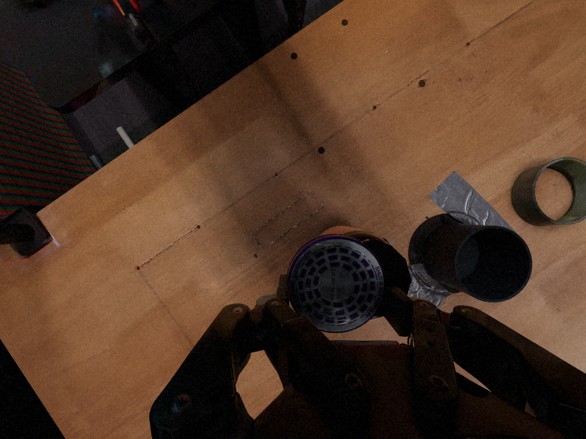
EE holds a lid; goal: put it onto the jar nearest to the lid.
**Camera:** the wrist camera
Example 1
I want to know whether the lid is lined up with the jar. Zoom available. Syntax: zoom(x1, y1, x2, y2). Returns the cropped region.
zoom(220, 170, 460, 410)
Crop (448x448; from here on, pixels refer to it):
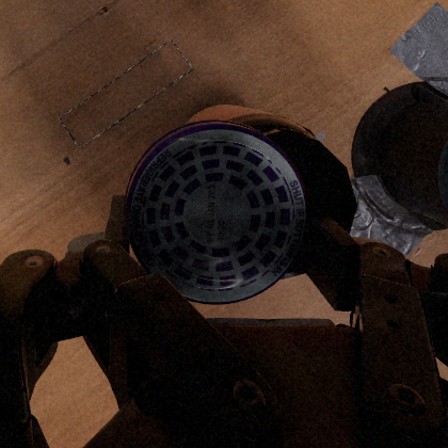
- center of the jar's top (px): [281, 205]
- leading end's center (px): [212, 207]
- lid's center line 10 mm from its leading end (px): [218, 217]
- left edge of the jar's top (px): [207, 204]
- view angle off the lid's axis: 22°
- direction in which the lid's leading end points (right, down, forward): [-0.01, -0.05, 1.00]
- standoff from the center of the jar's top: 13 mm
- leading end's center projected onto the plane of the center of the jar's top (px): [207, 198]

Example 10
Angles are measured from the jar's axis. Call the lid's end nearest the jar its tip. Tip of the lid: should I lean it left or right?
Right.

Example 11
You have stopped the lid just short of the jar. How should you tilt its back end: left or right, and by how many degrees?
Left, 2°

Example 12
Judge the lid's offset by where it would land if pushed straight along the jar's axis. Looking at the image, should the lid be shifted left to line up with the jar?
No

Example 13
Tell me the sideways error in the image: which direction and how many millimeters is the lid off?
Left, 30 mm

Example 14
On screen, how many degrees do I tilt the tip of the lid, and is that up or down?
3°, down

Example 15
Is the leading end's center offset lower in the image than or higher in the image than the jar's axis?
higher

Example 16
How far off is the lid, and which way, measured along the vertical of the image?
3 mm toward the top
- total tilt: 3°
